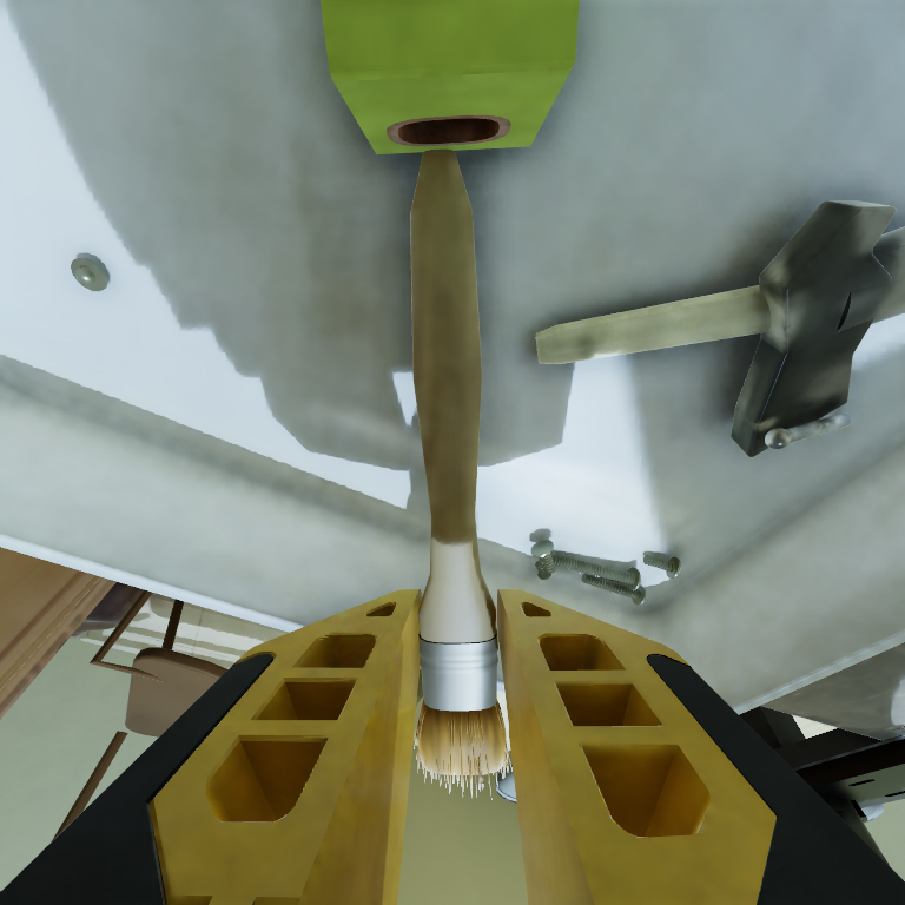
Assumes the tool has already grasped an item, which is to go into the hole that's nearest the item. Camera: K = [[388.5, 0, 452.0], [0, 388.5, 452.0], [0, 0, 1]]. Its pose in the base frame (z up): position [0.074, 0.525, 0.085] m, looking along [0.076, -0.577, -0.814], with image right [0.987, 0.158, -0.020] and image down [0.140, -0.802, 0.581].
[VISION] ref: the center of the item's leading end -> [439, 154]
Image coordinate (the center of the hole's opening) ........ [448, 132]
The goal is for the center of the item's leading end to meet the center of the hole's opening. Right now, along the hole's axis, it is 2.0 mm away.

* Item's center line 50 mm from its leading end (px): [451, 459]
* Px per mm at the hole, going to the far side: 2.5
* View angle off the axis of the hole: 73 deg
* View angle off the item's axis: 71 deg
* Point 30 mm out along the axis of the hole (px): [456, 343]
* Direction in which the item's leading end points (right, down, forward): [-0.04, -0.95, -0.32]
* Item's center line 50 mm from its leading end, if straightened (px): [452, 452]
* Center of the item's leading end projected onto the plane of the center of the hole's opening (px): [438, 138]
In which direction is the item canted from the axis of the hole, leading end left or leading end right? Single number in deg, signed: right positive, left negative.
0
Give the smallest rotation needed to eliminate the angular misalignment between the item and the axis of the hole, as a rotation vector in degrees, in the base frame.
[4, 1, 0]
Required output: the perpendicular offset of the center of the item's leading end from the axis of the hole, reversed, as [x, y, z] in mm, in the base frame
[1.5, 0.9, 2.4]
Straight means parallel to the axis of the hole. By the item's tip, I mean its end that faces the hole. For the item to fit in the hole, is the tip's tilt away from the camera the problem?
Yes
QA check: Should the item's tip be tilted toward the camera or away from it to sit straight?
The tip should be tilted 4° toward the camera.
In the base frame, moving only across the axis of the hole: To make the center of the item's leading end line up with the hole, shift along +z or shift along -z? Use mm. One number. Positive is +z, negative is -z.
2.4
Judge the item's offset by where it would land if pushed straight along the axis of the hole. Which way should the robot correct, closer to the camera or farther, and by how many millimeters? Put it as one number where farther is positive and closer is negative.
-2.5 mm
